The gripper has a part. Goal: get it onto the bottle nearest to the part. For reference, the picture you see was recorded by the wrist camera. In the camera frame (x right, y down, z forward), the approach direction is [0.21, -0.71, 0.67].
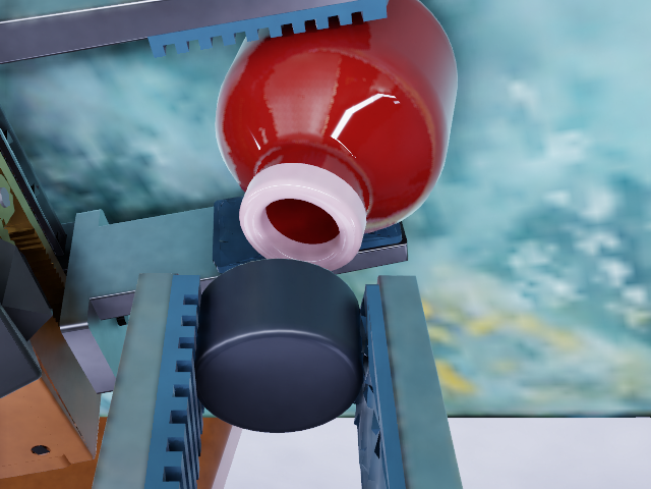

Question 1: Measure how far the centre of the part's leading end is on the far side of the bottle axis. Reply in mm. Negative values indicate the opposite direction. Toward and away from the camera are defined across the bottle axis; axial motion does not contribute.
2
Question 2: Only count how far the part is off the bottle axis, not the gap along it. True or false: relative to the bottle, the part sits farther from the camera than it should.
True
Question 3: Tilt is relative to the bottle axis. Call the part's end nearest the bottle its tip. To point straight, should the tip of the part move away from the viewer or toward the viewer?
toward
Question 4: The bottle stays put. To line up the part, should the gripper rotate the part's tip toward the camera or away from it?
Rotate the tip 7° toward the camera.
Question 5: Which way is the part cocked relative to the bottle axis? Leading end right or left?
left
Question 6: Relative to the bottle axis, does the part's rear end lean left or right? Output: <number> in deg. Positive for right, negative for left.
13
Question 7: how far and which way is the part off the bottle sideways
1 mm right
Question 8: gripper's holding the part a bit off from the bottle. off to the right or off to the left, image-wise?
to the right
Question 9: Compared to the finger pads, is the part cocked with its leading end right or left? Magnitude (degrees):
0°
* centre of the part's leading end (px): x=278, y=316
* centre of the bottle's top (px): x=298, y=232
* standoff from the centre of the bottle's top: 17 mm
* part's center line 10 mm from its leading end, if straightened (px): x=262, y=367
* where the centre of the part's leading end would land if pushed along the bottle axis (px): x=302, y=240
